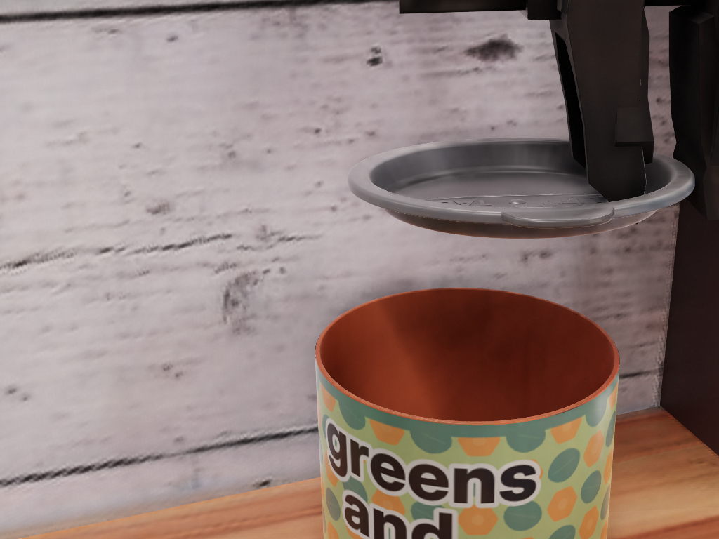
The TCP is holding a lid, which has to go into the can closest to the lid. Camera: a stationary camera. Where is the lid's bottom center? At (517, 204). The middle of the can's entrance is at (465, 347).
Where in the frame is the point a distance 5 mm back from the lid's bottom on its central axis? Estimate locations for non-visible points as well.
(517, 179)
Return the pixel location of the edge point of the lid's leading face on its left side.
(379, 204)
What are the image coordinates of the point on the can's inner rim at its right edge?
(614, 353)
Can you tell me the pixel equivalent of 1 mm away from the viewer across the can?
2.1
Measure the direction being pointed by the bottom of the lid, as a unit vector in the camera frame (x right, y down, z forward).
[0.03, 0.95, 0.30]
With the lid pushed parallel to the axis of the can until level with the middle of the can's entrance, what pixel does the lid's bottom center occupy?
(511, 356)
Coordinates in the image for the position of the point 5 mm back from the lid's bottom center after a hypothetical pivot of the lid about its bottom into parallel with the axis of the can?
(518, 180)
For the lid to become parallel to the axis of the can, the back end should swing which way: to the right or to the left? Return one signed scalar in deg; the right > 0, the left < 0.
1
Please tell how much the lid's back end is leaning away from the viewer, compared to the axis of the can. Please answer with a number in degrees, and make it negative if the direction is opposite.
5
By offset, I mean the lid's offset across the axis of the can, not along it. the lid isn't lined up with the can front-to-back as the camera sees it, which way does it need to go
back, away from the camera
